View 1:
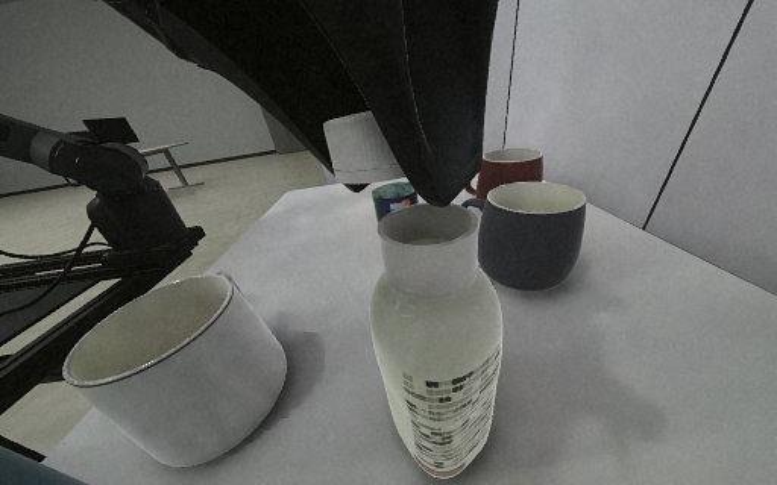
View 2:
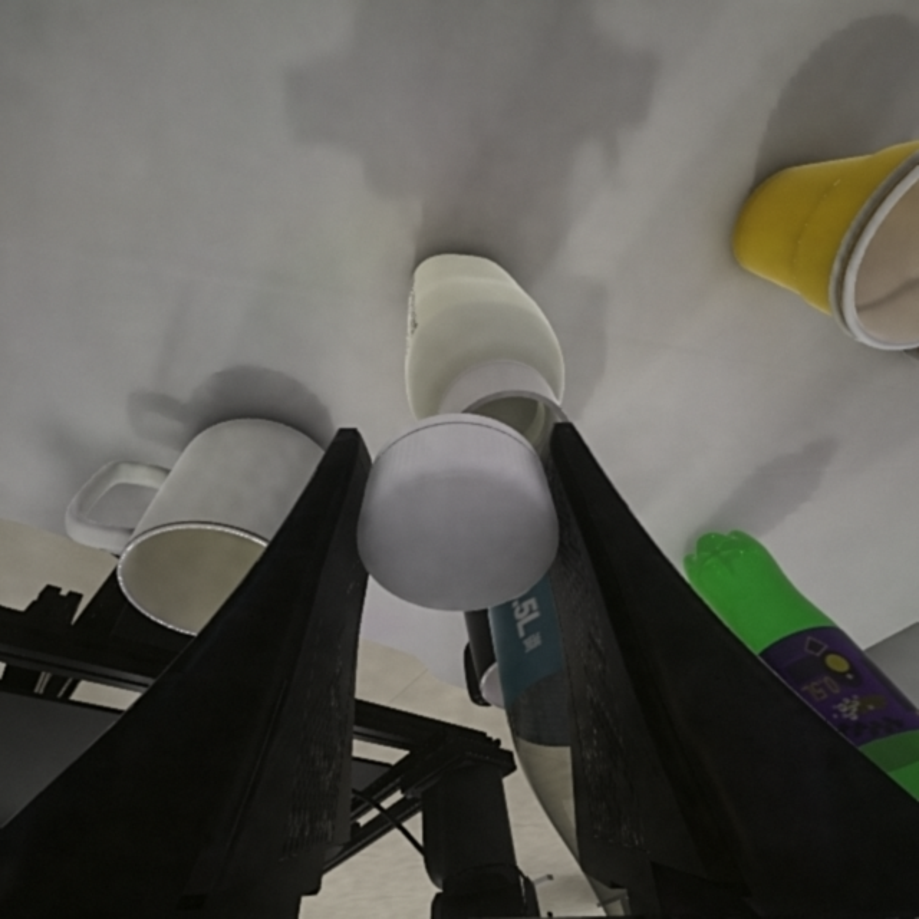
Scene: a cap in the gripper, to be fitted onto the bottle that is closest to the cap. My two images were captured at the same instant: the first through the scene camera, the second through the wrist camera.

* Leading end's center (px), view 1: [391, 167]
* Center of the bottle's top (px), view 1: [425, 221]
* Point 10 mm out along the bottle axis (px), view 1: [423, 193]
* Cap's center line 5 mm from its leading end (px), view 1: [389, 152]
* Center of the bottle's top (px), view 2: [508, 449]
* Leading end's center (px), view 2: [457, 492]
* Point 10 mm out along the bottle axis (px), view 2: [516, 472]
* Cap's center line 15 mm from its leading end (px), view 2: [458, 539]
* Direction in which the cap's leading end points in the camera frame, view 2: [-0.02, -0.54, 0.84]
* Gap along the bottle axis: 17 mm
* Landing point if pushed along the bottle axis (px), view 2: [451, 452]
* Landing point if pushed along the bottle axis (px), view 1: [397, 211]
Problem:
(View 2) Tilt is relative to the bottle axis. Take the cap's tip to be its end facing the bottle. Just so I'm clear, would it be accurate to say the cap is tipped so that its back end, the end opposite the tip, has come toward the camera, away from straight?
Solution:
Yes
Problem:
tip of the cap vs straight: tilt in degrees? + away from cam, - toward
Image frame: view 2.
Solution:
+2°
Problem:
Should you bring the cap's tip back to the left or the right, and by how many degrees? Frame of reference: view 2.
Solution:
The left, 4°
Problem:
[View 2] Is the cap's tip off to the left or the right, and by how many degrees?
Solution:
The right, 4°
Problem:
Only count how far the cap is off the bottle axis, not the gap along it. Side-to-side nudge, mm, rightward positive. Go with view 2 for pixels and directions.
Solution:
14 mm
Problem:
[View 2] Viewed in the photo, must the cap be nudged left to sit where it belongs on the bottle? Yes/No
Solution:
No
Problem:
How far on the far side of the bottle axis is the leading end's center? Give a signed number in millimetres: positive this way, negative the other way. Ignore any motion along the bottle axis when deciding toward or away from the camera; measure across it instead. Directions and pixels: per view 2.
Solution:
-4
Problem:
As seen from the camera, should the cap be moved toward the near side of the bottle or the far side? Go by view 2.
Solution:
far
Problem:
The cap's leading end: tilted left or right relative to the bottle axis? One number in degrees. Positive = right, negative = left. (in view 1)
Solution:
2
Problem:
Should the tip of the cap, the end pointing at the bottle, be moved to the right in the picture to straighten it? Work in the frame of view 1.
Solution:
No
